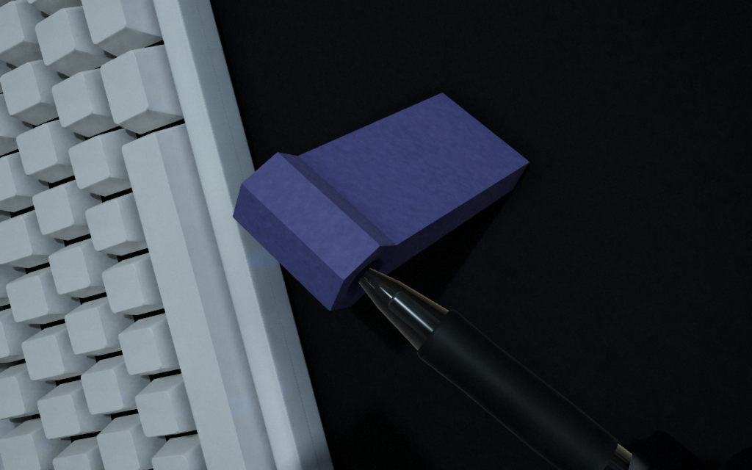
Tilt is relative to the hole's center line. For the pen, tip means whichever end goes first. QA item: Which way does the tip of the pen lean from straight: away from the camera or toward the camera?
The tip leans 8.7° toward the camera.
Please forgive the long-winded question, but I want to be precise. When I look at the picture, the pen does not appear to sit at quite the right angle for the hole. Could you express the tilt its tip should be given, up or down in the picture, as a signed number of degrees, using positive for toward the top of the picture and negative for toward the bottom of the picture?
+4.7°
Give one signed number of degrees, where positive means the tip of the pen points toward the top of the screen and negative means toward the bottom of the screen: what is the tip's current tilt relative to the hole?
-4.7
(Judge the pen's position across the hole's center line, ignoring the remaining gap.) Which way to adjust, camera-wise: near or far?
Far.
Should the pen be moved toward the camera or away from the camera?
away from the camera
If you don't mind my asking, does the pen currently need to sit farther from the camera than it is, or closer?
farther
